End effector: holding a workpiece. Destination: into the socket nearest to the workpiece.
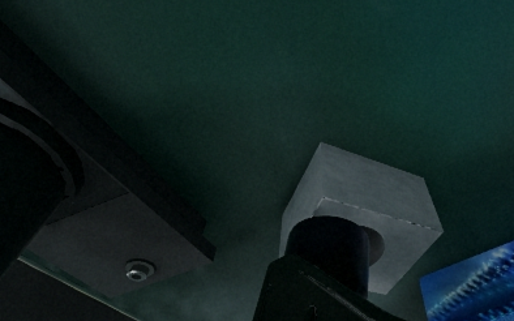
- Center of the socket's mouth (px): (348,250)
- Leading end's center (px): (329,240)
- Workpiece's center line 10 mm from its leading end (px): (326,259)
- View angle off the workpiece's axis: 56°
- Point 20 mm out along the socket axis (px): (351,283)
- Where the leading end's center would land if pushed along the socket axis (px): (328,220)
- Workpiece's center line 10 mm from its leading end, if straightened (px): (330,258)
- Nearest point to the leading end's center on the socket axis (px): (350,270)
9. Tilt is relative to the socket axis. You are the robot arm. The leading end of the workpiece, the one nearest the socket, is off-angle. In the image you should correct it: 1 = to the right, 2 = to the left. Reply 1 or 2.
2
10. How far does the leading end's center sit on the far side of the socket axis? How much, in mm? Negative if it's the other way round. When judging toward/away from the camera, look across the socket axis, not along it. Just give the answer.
-25.0
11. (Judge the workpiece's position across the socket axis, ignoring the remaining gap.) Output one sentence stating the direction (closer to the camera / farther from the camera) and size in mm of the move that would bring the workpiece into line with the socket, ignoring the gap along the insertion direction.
Move it 25.0 mm farther from the camera.
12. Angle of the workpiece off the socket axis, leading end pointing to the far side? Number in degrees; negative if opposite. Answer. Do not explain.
-5
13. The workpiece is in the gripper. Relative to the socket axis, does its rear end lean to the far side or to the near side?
Far side
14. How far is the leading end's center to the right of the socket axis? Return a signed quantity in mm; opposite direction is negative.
-9.1
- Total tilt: 10°
